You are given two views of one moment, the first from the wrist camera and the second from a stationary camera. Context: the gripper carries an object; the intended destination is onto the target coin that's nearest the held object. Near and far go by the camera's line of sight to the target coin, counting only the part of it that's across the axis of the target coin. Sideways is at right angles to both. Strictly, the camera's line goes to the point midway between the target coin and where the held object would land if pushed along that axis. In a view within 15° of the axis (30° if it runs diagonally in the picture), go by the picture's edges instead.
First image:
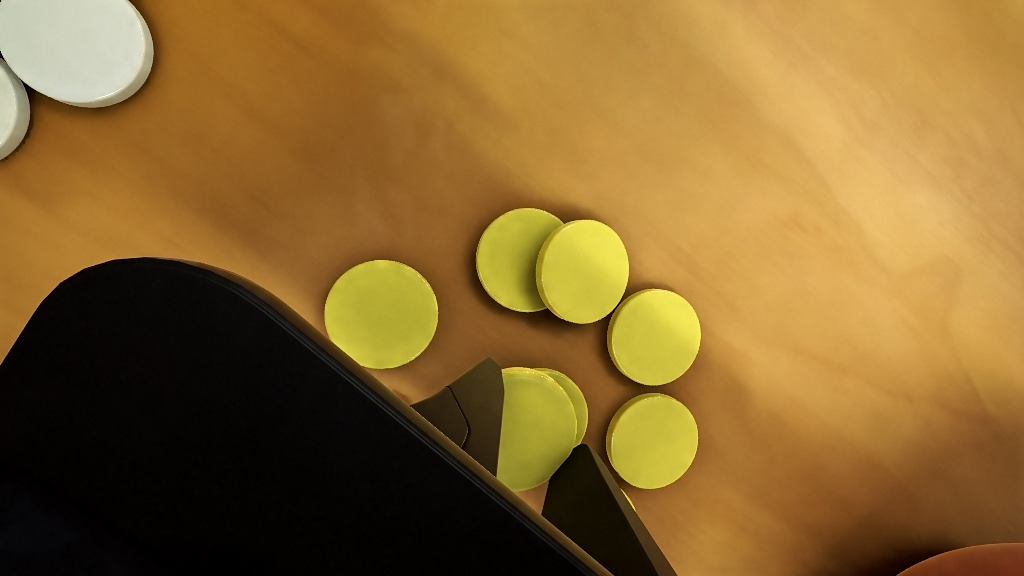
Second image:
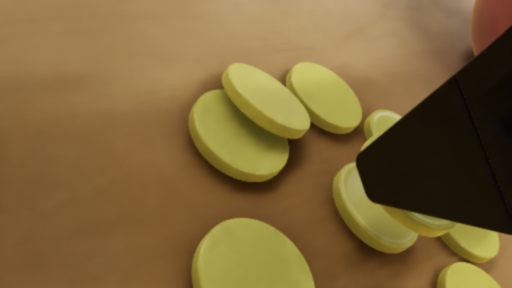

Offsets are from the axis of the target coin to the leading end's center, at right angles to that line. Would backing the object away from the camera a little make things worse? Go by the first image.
No

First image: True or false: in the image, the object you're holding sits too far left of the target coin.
True

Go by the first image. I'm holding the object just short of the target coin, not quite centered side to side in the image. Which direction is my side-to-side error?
Leftward.

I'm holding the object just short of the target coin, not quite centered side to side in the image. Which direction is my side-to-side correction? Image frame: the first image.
Rightward.
